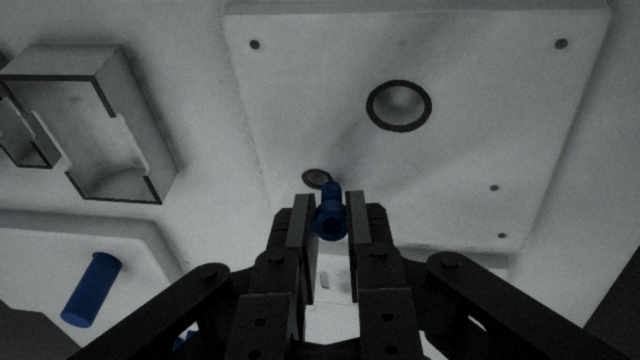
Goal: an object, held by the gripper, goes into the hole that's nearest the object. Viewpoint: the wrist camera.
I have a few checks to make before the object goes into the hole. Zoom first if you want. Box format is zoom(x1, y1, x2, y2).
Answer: zoom(280, 170, 400, 290)
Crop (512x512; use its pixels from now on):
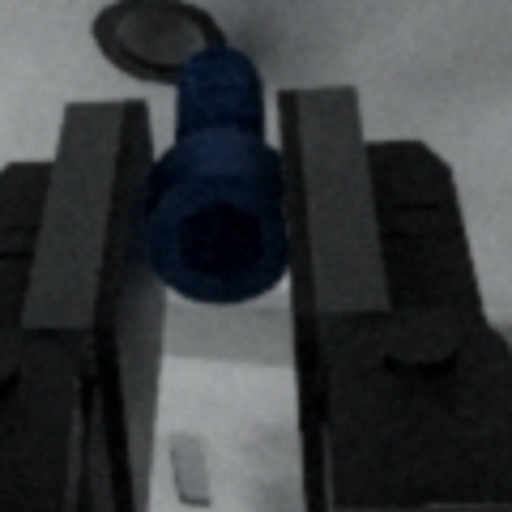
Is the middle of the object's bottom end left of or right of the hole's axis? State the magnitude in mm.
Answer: Right, 6 mm
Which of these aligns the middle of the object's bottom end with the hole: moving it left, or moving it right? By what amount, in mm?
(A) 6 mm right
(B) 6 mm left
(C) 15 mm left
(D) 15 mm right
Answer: B
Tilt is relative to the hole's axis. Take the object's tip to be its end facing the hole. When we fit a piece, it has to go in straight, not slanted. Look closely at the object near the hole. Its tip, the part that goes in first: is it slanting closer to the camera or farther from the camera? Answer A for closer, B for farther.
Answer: B
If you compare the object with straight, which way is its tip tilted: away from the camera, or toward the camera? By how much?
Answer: Away from the camera, 23.2 degrees
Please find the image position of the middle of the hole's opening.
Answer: [160, 40]
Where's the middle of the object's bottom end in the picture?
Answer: [219, 85]
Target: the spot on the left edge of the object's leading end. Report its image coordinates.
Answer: [176, 77]
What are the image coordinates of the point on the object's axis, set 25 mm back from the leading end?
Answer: [218, 219]
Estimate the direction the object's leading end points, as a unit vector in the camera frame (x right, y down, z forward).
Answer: [0.03, -0.43, 0.90]
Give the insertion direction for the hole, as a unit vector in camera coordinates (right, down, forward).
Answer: [0.17, -0.73, 0.67]
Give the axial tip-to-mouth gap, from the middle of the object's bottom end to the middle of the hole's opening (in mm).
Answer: 3 mm
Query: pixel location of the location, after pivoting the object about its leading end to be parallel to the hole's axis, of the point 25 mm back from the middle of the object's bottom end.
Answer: [176, 300]
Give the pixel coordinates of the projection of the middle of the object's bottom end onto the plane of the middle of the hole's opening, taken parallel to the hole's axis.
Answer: [225, 58]
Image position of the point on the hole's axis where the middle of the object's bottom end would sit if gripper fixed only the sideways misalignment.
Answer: [153, 67]
